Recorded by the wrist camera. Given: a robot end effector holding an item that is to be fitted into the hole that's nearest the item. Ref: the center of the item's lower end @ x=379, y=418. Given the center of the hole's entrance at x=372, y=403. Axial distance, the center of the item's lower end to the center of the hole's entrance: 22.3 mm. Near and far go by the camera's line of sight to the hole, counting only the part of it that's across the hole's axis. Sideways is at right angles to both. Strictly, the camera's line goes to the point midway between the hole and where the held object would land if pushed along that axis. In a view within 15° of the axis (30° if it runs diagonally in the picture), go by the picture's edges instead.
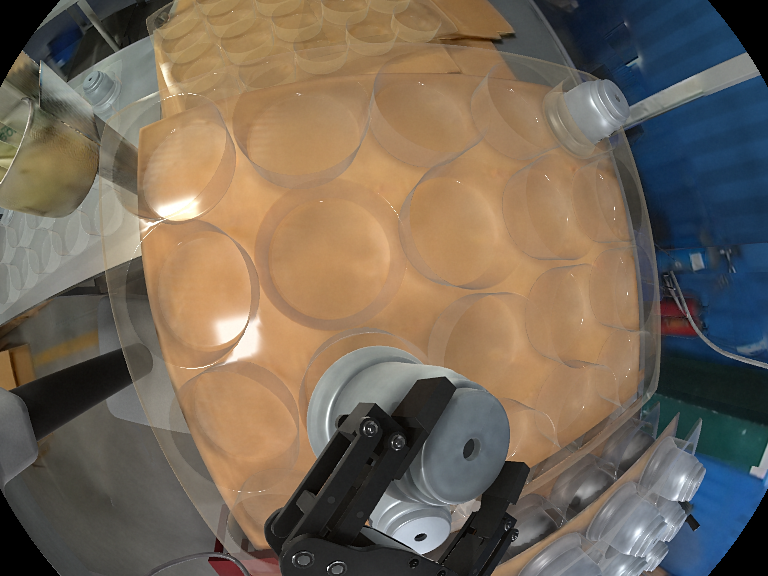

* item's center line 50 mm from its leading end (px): x=425, y=435
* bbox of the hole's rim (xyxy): [298, 334, 440, 463]
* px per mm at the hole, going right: 1.4
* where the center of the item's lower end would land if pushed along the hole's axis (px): x=372, y=404
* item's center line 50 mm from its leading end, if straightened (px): x=400, y=461

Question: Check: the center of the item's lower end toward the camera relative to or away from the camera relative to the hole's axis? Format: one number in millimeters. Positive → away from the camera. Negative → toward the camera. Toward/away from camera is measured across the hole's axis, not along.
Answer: 0.7

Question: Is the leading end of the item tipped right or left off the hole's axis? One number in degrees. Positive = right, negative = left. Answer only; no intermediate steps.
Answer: -19

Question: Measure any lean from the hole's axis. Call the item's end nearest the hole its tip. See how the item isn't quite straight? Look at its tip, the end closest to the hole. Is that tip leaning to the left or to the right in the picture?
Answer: Left

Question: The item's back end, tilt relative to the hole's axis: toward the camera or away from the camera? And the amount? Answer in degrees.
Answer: toward, 7°
